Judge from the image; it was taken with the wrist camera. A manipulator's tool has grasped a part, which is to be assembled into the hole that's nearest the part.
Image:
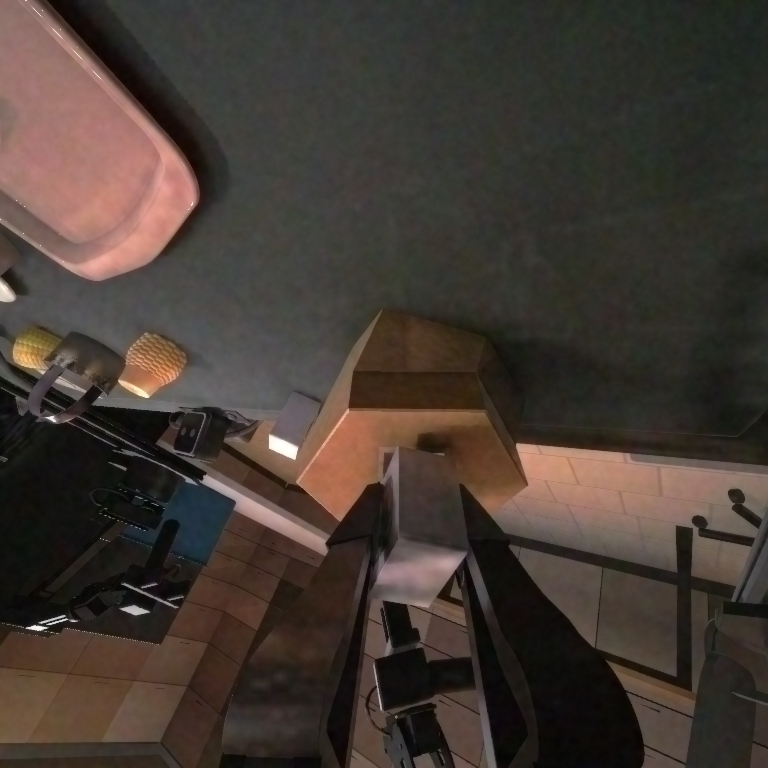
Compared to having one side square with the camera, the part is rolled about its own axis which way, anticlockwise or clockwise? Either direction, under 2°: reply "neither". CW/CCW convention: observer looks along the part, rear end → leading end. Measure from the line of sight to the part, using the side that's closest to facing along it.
Clockwise

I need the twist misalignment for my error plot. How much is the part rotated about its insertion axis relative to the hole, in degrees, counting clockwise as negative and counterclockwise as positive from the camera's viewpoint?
-15°

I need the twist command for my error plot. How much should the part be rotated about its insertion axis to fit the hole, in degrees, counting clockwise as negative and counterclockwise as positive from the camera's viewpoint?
15°

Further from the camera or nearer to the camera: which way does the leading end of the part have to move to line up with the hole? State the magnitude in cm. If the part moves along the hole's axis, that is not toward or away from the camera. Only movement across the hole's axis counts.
Further, 0.84 cm

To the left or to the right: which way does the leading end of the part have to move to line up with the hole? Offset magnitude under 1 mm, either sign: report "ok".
ok

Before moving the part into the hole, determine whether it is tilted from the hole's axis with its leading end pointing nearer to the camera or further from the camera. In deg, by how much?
Further, 3°

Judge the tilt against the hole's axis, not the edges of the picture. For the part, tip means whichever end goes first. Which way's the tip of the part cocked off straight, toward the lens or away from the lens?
Away

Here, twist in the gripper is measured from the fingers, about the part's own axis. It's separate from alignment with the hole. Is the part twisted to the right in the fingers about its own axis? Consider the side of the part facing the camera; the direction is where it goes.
Yes
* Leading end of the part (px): (410, 482)
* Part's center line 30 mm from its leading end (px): (413, 556)
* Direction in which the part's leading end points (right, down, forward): [0.03, -0.58, 0.81]
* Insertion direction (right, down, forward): [0.02, -0.62, 0.78]
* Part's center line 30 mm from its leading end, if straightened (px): (414, 559)
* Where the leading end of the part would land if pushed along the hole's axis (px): (410, 471)
